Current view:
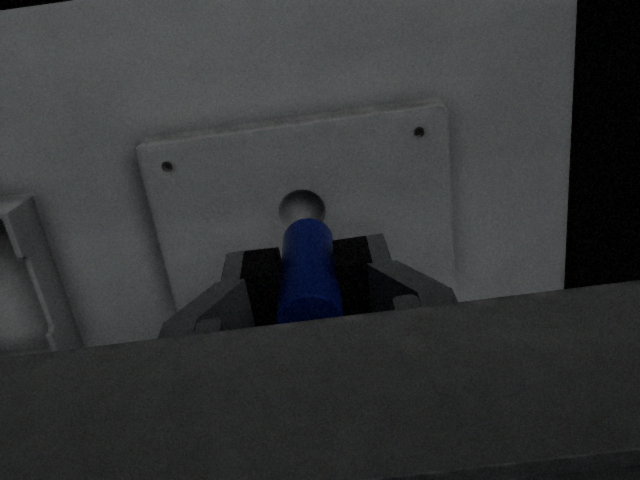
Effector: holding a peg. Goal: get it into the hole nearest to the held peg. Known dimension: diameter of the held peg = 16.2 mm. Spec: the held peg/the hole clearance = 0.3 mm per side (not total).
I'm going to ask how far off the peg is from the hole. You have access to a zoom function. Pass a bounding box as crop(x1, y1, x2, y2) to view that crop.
crop(210, 150, 400, 340)
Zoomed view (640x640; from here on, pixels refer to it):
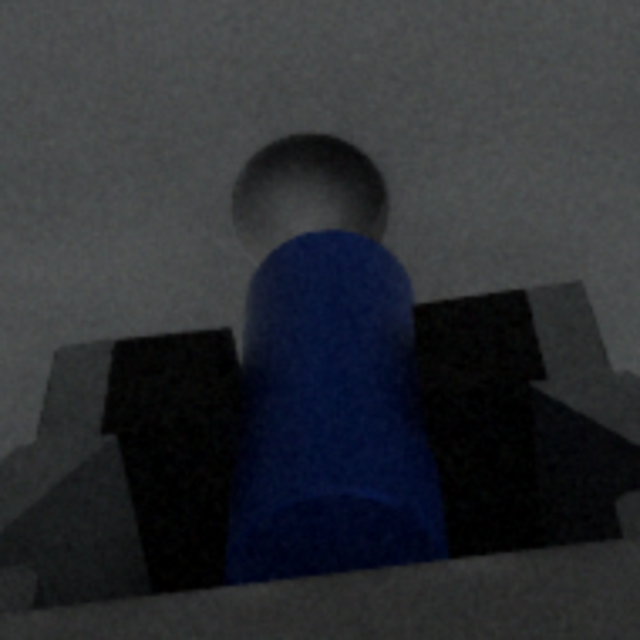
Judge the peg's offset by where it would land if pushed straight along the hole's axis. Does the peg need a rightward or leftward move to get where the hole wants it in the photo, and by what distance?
Leftward, 1.7 mm
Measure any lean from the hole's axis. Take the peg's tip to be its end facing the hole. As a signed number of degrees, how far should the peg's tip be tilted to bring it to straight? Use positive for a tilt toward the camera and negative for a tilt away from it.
-2.4°
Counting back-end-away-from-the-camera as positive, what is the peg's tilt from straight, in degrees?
2.4 degrees
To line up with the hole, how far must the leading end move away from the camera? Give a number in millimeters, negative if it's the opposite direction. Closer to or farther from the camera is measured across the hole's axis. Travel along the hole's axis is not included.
-0.3
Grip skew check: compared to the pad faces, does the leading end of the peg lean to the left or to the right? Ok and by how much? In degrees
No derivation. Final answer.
0.0°
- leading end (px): (330, 307)
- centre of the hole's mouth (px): (309, 210)
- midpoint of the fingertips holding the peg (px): (331, 375)
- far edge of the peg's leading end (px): (334, 383)
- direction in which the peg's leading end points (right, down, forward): [-0.03, -0.40, 0.91]
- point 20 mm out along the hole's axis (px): (312, 274)
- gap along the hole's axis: 28.5 mm
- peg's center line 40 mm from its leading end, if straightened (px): (342, 503)
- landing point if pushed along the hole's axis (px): (325, 212)
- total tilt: 2.5°
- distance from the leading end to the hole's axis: 1.7 mm
